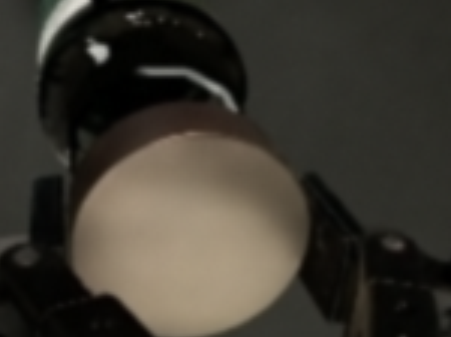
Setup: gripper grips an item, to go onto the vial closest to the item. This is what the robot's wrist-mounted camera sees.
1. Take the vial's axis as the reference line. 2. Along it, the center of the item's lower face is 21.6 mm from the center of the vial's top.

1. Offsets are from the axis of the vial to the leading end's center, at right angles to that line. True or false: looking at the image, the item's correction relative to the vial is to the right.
False

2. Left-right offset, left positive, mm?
-2 mm

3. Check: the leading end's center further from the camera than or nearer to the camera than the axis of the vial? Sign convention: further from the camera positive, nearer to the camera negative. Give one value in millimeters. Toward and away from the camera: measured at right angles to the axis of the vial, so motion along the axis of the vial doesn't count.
3

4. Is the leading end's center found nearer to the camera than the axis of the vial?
No

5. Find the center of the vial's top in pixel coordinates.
(157, 149)

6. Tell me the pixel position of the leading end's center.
(180, 205)

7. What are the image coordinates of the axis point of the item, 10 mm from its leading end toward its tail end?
(187, 227)

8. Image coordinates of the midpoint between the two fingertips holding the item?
(174, 202)

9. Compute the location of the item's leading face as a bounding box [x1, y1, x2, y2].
[67, 100, 287, 294]

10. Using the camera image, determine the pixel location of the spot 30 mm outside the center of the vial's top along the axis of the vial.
(176, 217)

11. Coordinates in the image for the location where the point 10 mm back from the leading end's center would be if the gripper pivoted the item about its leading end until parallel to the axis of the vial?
(187, 230)
